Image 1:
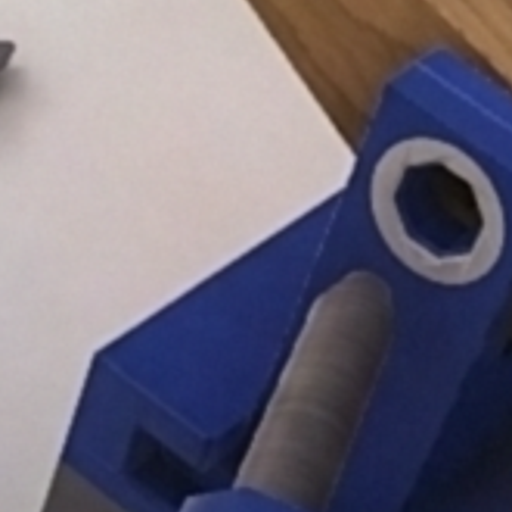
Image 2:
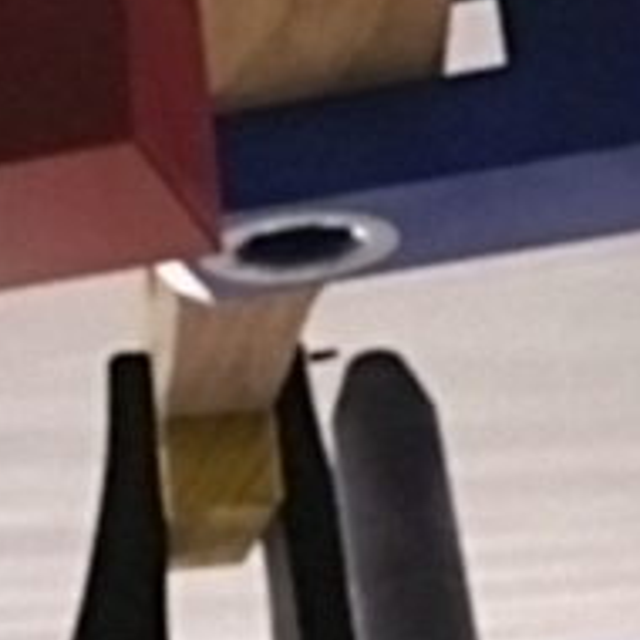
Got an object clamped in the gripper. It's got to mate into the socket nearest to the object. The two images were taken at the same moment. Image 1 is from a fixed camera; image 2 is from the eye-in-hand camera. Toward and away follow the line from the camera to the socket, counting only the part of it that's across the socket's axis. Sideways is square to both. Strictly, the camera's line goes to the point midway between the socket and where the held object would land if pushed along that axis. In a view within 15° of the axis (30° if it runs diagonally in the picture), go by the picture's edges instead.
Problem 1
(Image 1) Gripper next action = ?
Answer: Tilt the object's back end 20.2° toward the top of the picture and 5.3° away from the viewer, pivoting on its leading end. Move the object 2.0 mm toward the top of the picture and 4.1 mm toward the viewer. Then guide it straight in.
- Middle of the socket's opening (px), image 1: (437, 211)
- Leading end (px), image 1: (367, 288)
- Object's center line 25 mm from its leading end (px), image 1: (290, 472)
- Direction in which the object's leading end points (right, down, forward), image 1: [0.22, -0.61, 0.76]
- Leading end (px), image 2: (374, 363)
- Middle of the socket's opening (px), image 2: (298, 248)
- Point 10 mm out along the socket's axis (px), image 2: (315, 375)
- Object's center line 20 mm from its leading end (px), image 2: (412, 603)
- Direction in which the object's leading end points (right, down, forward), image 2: [-0.13, -0.81, 0.58]
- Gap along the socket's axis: 9.9 mm
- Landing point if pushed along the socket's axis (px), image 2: (357, 237)
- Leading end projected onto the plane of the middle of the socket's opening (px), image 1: (423, 247)

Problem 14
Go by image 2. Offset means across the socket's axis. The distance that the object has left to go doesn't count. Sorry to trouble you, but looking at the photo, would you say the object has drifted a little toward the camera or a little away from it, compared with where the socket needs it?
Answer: toward

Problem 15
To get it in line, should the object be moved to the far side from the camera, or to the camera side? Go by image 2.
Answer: To the far side from the camera, 0.8 mm.
